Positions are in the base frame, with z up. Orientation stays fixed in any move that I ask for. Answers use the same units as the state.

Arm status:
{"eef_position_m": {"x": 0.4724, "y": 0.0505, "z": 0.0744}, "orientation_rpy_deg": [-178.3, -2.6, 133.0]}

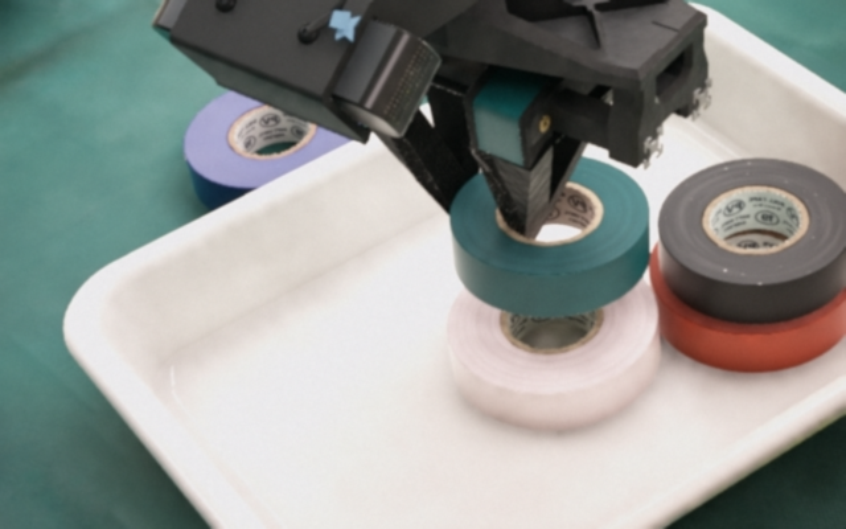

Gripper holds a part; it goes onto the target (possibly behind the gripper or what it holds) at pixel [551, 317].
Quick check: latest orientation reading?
[-178.3, -2.6, 133.0]
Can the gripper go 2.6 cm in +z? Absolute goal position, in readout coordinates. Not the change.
{"x": 0.4724, "y": 0.0505, "z": 0.1004}
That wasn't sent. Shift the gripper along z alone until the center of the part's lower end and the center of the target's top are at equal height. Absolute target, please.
{"x": 0.4724, "y": 0.0505, "z": 0.0540}
